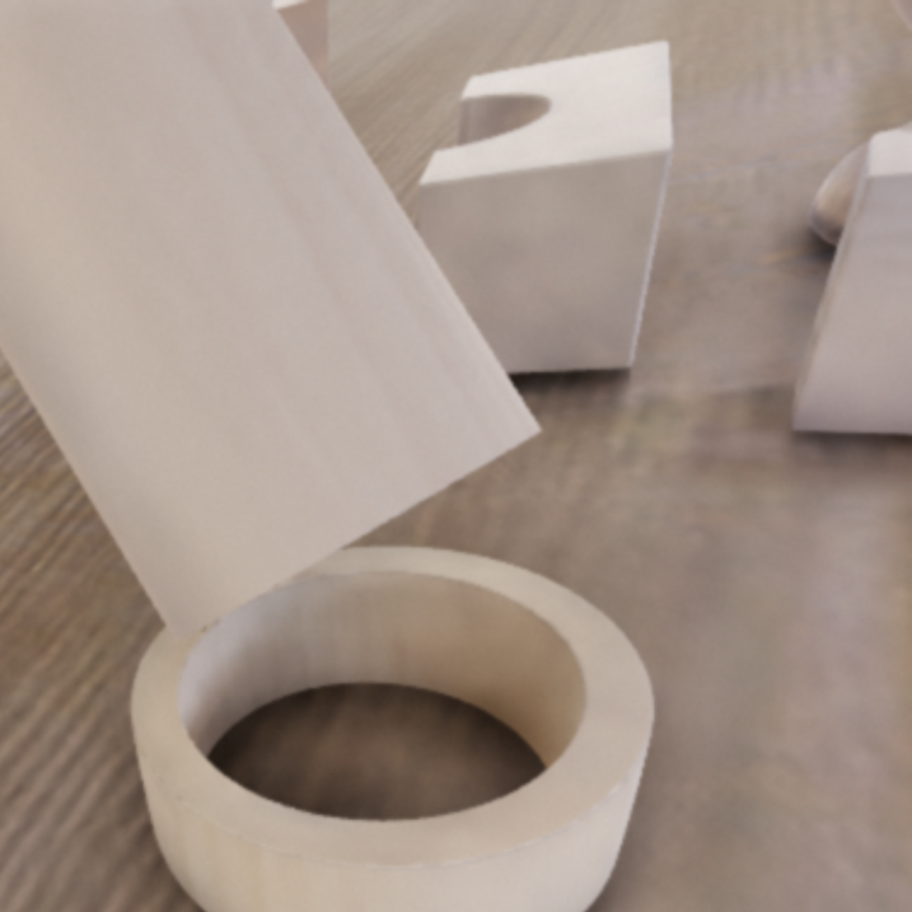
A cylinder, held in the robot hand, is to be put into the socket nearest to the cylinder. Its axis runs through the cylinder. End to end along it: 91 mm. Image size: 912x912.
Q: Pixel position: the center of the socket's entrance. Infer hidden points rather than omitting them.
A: (366, 677)
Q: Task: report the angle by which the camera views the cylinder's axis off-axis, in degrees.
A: 90 deg
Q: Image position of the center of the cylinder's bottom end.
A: (344, 545)
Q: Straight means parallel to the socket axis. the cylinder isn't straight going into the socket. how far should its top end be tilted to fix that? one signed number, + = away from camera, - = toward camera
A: -33°
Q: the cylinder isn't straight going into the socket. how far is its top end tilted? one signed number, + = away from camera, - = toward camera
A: +33°
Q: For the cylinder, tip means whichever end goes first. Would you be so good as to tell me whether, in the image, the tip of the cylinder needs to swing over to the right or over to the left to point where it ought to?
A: It needs to swing 29° over to the left.
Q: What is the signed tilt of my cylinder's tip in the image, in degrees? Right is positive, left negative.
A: 29°
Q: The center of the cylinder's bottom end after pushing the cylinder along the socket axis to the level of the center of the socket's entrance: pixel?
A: (345, 672)
